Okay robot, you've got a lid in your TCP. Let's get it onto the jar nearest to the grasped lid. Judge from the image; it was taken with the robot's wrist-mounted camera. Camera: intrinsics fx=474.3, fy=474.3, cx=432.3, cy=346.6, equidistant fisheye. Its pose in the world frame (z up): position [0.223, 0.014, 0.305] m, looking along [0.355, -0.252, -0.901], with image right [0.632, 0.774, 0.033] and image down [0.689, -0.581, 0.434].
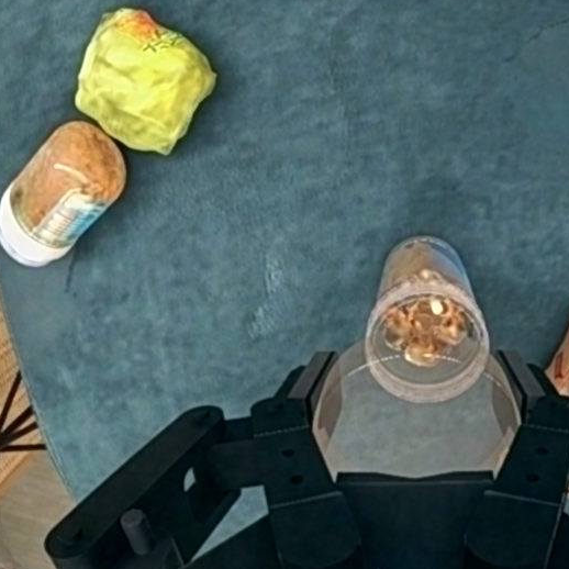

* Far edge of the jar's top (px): (428, 403)
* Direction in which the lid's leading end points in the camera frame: [-0.04, -0.44, 0.90]
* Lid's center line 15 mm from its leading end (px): (417, 446)
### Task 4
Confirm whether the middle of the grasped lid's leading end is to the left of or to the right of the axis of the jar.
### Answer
Left
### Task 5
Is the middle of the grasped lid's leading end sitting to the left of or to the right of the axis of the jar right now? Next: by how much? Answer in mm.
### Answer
Left, 4 mm
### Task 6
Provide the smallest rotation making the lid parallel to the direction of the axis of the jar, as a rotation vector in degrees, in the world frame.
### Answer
[0, 0, 0]
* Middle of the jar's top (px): (427, 350)
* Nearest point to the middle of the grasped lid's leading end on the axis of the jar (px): (432, 459)
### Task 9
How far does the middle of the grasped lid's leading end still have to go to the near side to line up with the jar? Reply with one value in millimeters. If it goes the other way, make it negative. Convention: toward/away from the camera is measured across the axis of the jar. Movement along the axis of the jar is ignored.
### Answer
-17
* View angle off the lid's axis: 34°
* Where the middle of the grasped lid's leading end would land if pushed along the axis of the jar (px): (416, 315)
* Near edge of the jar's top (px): (425, 290)
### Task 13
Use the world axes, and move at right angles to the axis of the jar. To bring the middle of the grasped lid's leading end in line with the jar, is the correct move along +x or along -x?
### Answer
+x
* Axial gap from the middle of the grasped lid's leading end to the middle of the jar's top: 75 mm
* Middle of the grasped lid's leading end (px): (416, 414)
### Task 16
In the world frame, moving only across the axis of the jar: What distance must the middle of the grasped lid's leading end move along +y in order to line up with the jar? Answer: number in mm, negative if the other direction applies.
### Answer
-7
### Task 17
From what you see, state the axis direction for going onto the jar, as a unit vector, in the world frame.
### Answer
[0.00, 0.00, -1.00]
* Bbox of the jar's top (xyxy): [364, 290, 489, 403]
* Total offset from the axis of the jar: 17 mm
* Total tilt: 0°
